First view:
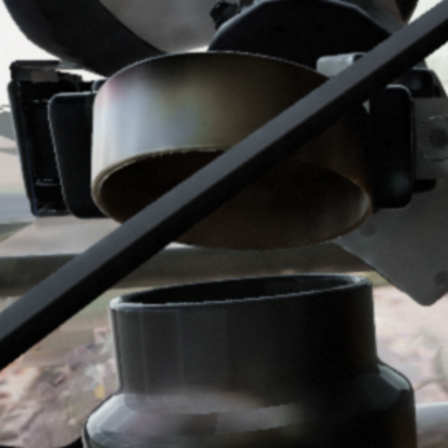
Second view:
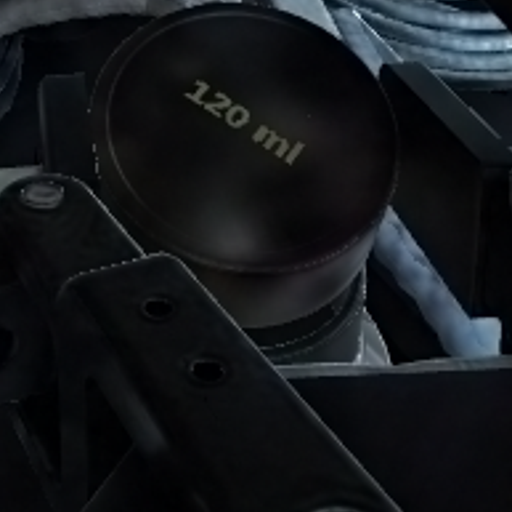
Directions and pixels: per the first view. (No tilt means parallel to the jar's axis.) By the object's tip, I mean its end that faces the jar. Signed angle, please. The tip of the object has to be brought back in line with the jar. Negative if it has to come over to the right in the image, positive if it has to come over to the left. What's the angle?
-4°
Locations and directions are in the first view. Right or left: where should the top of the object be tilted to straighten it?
left
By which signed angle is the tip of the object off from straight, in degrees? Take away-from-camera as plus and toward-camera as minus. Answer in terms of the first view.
-22°
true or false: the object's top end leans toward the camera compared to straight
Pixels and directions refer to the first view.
false
